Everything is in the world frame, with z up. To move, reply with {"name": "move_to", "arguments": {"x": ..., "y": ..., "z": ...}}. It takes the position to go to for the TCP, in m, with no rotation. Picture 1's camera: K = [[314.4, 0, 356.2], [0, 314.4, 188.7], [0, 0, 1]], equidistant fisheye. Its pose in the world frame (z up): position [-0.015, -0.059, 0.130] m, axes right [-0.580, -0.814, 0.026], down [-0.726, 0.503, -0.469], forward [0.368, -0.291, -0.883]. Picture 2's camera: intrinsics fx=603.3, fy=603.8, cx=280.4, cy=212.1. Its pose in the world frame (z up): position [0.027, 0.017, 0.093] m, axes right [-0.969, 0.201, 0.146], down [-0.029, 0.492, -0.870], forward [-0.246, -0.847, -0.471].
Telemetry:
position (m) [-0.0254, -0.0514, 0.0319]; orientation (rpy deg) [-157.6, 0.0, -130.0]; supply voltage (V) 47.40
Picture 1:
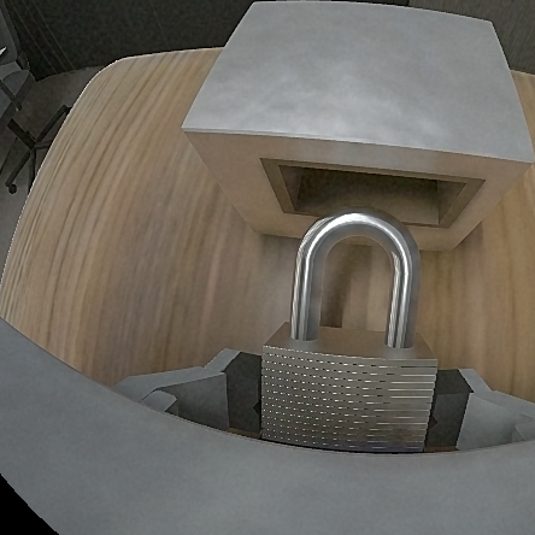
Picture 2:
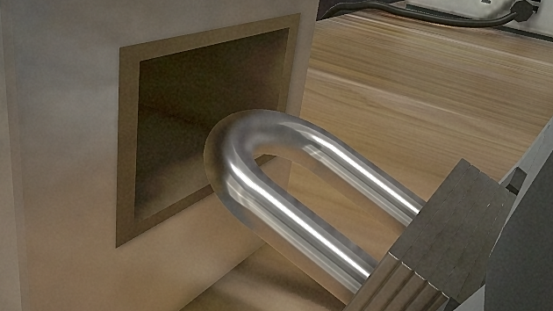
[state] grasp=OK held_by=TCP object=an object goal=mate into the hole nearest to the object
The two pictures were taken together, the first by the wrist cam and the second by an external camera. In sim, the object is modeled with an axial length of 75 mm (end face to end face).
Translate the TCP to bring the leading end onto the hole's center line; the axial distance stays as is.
{"name": "move_to", "arguments": {"x": -0.0264, "y": -0.0526, "z": 0.0322}}

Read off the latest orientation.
[-157.6, 0.0, -130.0]
